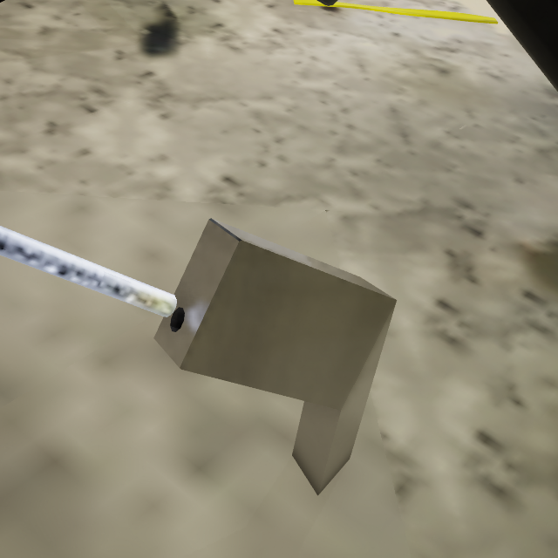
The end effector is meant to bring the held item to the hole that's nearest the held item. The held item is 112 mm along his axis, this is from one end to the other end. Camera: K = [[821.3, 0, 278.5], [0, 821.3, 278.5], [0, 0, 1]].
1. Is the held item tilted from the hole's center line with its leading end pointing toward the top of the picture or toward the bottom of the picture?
down
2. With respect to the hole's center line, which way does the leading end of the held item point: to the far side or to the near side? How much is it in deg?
1.8° to the far side
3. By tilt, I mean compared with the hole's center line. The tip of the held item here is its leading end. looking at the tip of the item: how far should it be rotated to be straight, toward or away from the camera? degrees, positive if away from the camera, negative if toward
-1.8°
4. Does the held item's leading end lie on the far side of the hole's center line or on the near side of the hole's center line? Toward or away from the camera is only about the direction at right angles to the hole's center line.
near side
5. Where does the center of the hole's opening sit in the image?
[177, 319]
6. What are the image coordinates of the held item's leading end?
[170, 306]
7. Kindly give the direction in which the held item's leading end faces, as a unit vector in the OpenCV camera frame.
[0.73, 0.33, 0.60]
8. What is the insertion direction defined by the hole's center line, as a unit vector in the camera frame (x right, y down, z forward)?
[0.76, 0.28, 0.58]
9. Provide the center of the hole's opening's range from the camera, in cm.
22.3 cm
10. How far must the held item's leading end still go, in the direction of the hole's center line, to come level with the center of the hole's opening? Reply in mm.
4.8 mm
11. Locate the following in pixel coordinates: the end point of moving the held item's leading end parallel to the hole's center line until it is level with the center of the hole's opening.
[185, 311]
